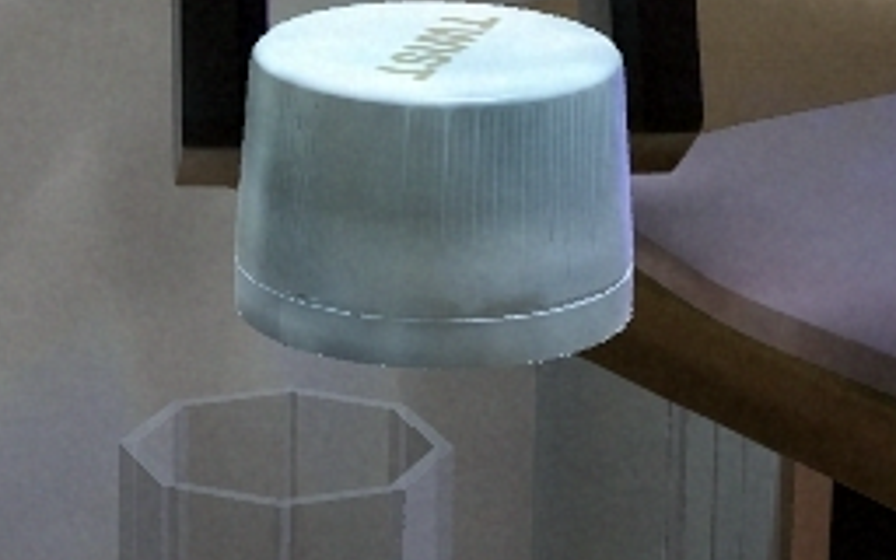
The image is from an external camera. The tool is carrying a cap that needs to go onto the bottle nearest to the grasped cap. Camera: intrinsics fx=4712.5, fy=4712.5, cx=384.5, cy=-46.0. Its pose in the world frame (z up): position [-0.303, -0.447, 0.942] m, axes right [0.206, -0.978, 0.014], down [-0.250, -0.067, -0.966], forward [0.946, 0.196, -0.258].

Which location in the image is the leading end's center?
[433, 302]
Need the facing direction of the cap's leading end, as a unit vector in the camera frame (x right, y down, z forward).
[-0.02, 0.97, 0.26]
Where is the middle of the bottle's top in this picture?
[287, 444]
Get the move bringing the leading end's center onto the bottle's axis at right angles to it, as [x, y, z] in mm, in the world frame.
[-8.7, 10.0, 0.0]
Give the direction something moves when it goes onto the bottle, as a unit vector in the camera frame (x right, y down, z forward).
[-0.01, 0.97, 0.26]
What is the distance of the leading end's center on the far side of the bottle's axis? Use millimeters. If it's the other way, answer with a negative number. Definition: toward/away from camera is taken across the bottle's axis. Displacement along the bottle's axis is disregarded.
6.5
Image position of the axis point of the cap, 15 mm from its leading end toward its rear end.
[437, 125]
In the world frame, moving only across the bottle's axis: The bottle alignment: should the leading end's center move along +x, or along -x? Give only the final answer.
-x
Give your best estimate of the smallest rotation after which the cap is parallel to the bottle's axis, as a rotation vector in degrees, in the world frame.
[0, 0, 0]
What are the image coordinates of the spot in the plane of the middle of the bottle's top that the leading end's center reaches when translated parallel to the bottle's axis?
[431, 417]
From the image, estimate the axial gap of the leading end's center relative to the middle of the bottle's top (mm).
9.9
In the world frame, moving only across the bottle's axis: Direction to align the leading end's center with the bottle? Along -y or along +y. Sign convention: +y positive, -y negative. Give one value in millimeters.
10.0
